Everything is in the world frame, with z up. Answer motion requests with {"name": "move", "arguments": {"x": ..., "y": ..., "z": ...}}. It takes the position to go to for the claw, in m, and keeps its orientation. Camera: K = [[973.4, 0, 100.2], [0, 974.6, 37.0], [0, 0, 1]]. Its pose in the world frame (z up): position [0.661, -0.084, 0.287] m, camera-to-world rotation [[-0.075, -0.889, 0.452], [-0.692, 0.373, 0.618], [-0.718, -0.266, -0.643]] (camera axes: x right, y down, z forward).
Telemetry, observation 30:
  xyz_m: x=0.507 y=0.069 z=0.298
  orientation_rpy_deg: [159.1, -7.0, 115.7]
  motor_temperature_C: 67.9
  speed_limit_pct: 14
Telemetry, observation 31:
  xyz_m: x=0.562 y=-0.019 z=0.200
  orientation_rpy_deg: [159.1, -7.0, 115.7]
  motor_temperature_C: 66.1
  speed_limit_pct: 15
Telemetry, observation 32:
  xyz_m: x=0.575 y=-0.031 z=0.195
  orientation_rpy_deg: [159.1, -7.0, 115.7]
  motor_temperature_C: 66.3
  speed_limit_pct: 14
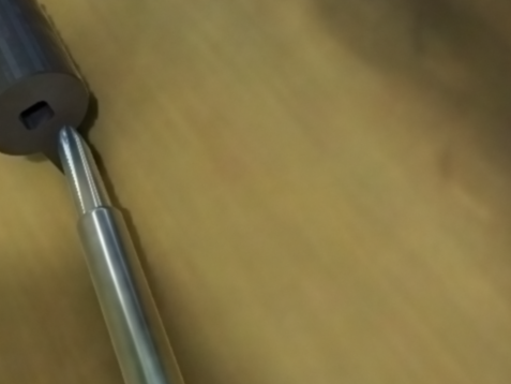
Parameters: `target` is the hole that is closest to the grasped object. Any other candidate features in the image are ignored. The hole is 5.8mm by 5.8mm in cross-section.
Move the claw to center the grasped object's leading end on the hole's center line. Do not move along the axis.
{"name": "move", "arguments": {"x": 0.574, "y": -0.030, "z": 0.200}}

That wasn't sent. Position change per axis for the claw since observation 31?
x=0.013 y=-0.012 z=-0.005

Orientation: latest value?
[159.1, -7.0, 115.7]

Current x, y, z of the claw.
x=0.575 y=-0.031 z=0.195
